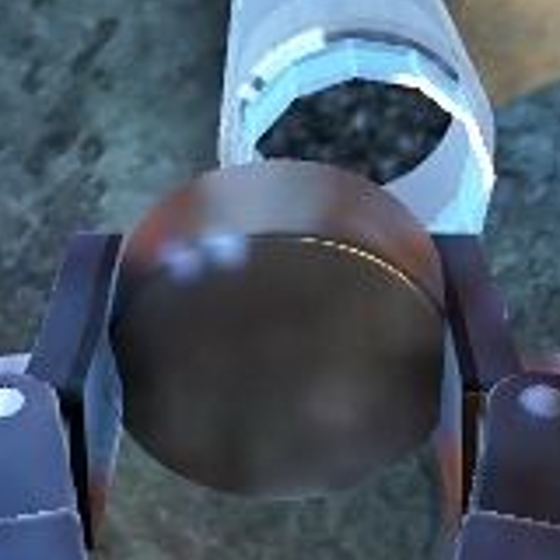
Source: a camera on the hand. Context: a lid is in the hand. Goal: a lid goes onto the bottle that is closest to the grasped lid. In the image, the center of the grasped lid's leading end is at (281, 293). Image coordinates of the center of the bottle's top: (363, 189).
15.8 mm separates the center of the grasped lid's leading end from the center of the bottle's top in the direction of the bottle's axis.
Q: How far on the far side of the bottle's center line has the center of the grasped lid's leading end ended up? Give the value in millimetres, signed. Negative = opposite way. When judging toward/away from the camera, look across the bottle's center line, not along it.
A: 6.1
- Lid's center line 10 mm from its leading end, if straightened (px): (281, 335)
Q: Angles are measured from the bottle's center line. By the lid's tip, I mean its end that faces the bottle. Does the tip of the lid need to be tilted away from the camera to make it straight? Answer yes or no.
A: yes
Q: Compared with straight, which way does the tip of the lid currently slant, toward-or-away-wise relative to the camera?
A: Toward the camera
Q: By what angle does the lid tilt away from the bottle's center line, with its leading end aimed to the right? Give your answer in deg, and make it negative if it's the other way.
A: 2
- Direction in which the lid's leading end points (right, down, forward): [-0.01, -0.46, 0.89]
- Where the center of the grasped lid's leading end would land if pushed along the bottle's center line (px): (280, 235)
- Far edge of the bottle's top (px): (372, 302)
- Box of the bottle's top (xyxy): [235, 69, 491, 302]
